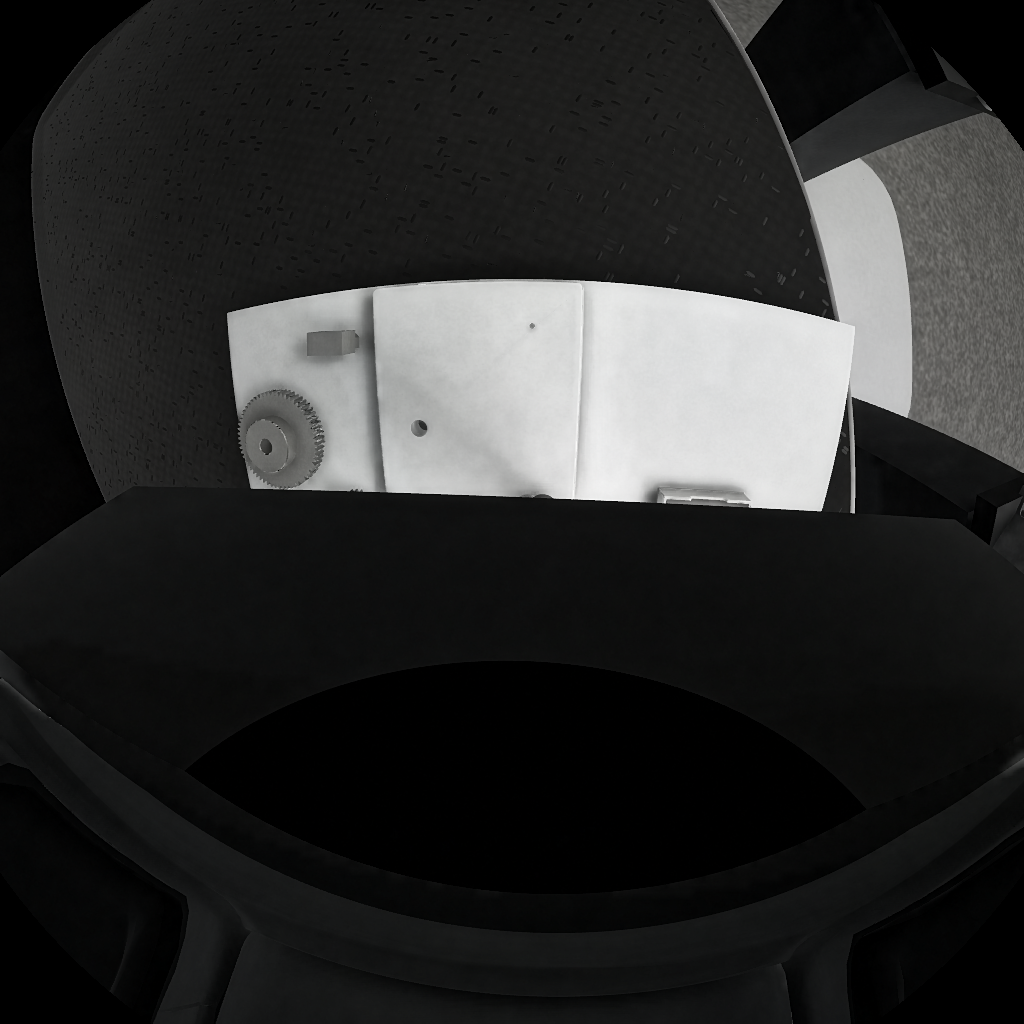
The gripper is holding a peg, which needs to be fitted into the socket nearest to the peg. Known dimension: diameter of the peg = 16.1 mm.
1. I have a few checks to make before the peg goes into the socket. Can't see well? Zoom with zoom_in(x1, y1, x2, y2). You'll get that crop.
zoom_in(510, 460, 610, 560)
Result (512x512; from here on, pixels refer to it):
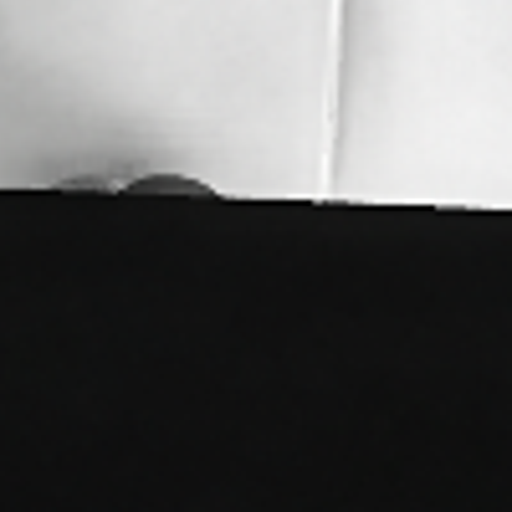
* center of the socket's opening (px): [94, 249]
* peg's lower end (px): [166, 249]
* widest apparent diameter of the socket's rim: 159 px
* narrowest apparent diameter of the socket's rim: 144 px
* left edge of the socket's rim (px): [14, 240]
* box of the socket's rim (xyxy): [15, 176, 173, 321]
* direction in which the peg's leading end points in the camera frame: [0.08, -0.28, 0.96]
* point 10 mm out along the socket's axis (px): [88, 290]
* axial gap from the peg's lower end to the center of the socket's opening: 0.57 cm
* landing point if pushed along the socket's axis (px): [168, 227]
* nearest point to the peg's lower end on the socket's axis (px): [90, 272]

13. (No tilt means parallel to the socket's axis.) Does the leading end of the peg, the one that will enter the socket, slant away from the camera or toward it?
away

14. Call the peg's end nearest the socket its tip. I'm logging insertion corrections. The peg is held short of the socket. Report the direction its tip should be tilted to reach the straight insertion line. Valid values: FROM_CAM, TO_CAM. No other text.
TO_CAM

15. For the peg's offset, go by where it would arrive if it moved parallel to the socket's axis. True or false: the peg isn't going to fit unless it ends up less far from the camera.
False

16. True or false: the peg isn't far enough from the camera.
True

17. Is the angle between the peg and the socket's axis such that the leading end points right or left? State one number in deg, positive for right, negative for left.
0

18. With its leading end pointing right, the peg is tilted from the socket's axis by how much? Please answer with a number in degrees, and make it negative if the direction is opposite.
0
